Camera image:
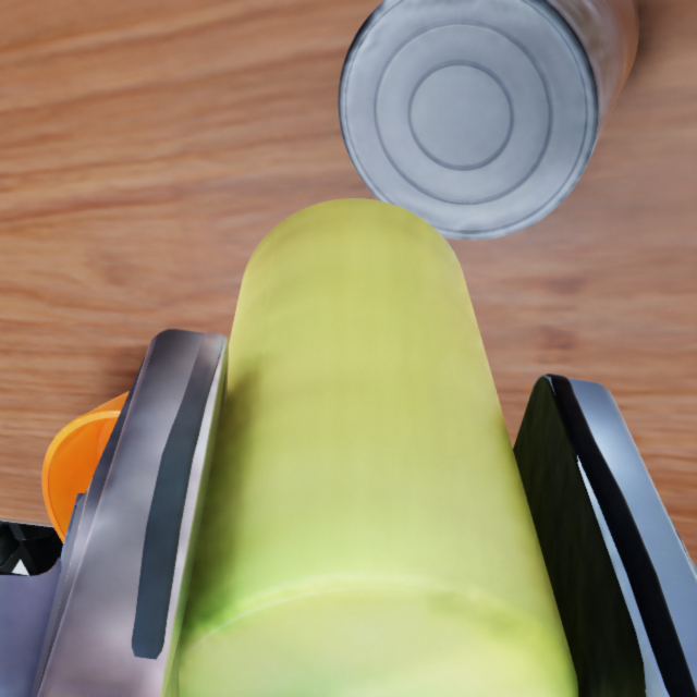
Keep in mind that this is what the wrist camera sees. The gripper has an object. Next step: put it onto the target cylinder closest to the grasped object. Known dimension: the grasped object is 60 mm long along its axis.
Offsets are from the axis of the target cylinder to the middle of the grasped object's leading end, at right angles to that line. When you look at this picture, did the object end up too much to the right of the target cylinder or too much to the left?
left
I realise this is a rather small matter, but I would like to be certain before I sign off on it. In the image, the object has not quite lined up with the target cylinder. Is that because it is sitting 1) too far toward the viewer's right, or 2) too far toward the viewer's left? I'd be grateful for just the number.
2
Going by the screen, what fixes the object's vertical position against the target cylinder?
Bring it higher
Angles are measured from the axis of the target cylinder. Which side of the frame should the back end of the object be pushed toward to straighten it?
Left
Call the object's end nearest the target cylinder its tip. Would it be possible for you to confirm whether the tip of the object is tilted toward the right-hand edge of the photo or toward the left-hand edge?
It is tilted toward the left-hand edge.
